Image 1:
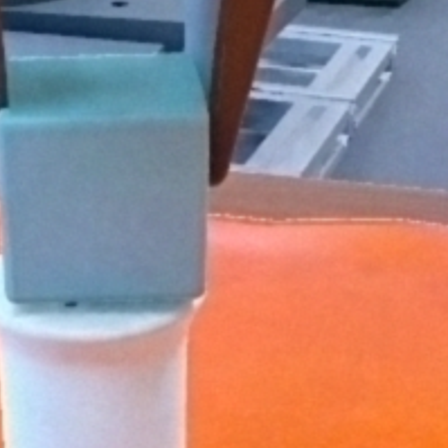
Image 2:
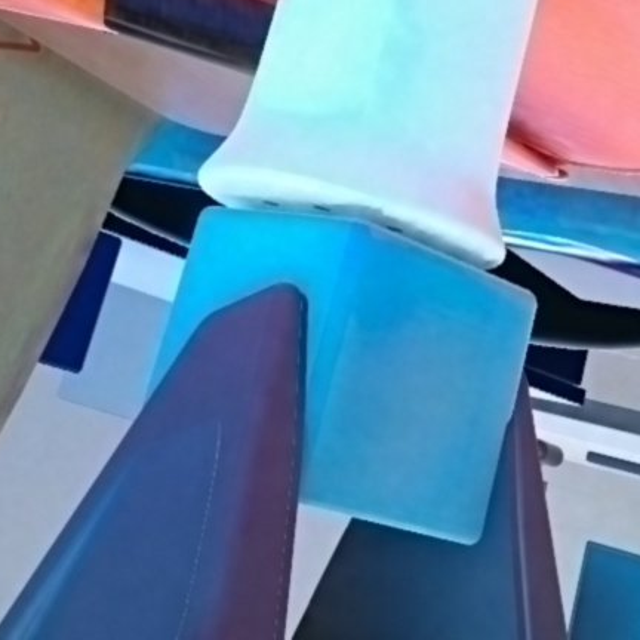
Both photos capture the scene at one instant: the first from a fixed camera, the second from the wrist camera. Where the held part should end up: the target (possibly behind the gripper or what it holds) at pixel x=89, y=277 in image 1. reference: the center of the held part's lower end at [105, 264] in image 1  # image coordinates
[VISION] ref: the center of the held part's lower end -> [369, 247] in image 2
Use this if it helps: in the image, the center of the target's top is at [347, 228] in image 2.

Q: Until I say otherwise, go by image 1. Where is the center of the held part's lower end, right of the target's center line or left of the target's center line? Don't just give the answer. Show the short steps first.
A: Leading end at [105, 264], target at [89, 277]
Gap along the axis ≈ 1.1 mm
Pushed straight on, it lands at [105, 272]
Its miss has a component of 16.3 px right
Scale that way ≈ 8.0 px/mm
Offset = 16.3 / 8.0 = 2.0 mm
So: right

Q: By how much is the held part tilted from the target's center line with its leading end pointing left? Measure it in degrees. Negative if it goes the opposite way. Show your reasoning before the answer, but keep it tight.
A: Leading end at [105, 264]
20 mm back along its center line: [101, 106]
If it were straight, that would be at [100, 106]
The difference has a component of 0.5 px right
At about 8.52 px/mm, that's 0.5 / 8.52 = 0.1 mm
Its rear end leans asin(0.1 / 20) = 0° that way
So: 0

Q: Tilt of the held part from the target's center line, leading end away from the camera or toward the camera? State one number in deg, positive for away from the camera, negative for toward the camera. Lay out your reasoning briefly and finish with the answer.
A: If it were straight, the held part would be seen about 65° from end-on
It's seen about 65° from end-on
Its rear end leans 65 - 65 = 0°
So: 0

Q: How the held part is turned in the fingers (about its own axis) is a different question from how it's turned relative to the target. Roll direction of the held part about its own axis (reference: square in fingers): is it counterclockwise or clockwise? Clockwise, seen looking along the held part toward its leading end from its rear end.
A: clockwise

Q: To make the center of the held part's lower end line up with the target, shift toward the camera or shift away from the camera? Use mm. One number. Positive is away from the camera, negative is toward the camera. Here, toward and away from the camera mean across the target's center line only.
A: -1.4

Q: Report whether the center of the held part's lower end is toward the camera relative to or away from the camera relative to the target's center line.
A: away
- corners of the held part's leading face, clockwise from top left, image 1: [13, 229], [196, 224], [207, 302], [4, 308]
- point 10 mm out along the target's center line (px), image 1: [86, 201]
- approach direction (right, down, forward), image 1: [0.04, 0.83, 0.56]
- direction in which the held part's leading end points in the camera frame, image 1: [0.03, 0.82, 0.56]
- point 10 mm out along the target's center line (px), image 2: [318, 334]
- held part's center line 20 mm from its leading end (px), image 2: [311, 464]
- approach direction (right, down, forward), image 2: [0.26, -0.93, 0.26]
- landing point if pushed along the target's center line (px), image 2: [372, 236]
